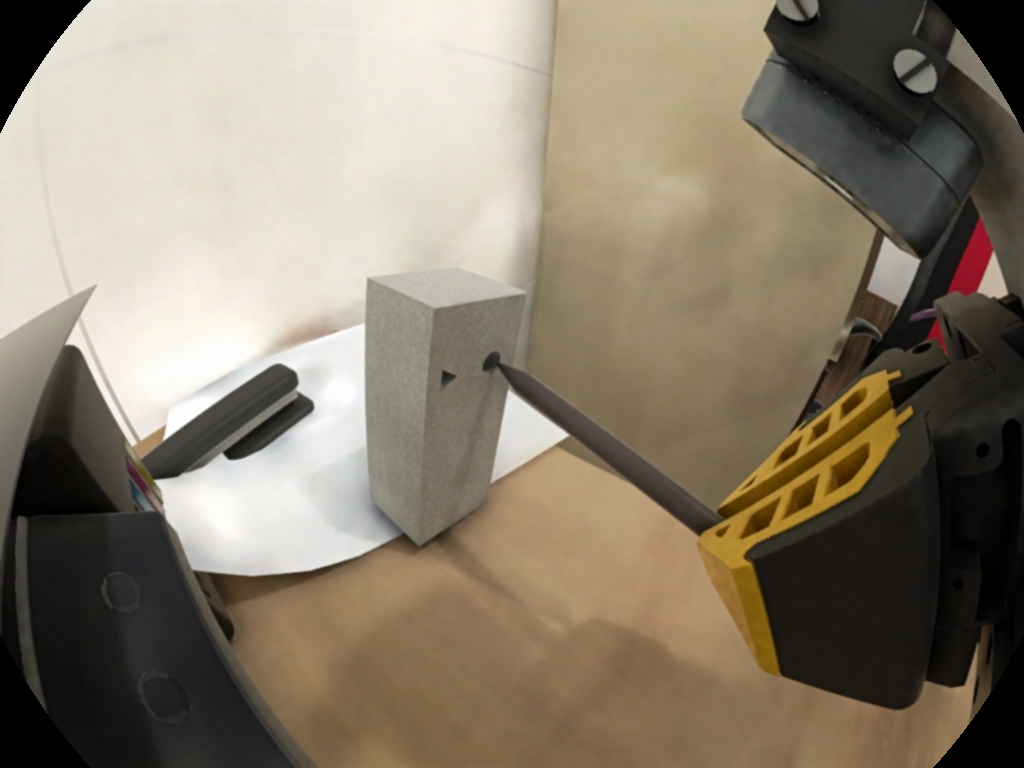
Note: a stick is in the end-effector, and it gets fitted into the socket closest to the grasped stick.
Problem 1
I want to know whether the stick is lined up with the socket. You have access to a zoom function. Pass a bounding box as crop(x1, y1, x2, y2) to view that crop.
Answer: crop(460, 310, 580, 430)
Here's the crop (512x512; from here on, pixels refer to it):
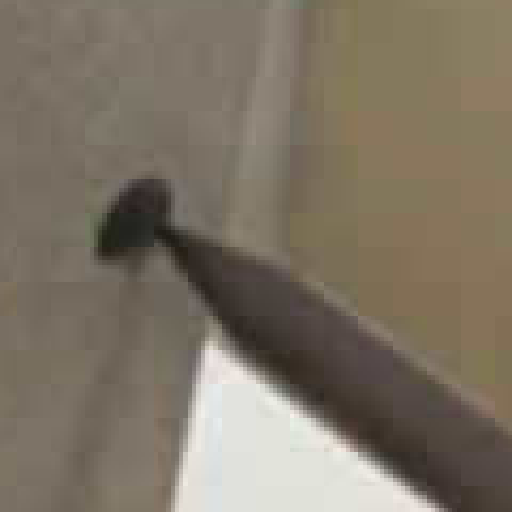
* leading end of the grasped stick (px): (154, 224)
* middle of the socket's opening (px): (134, 229)
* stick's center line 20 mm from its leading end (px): (312, 345)
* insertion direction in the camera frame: [-0.76, -0.41, 0.50]
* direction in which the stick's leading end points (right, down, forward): [-0.66, -0.52, 0.55]
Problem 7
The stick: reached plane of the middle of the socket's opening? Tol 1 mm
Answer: yes
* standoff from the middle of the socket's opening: 0.2 mm
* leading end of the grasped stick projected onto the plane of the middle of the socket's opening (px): (152, 223)
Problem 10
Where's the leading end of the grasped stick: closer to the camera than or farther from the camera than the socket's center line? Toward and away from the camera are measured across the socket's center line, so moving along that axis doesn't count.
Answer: farther
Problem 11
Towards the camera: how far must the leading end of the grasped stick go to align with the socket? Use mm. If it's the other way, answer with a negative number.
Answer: 2.1
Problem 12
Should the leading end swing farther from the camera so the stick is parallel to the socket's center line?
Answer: no
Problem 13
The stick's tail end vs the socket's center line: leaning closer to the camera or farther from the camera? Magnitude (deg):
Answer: 4° closer
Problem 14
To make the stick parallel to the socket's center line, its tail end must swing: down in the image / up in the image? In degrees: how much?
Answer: 8° up
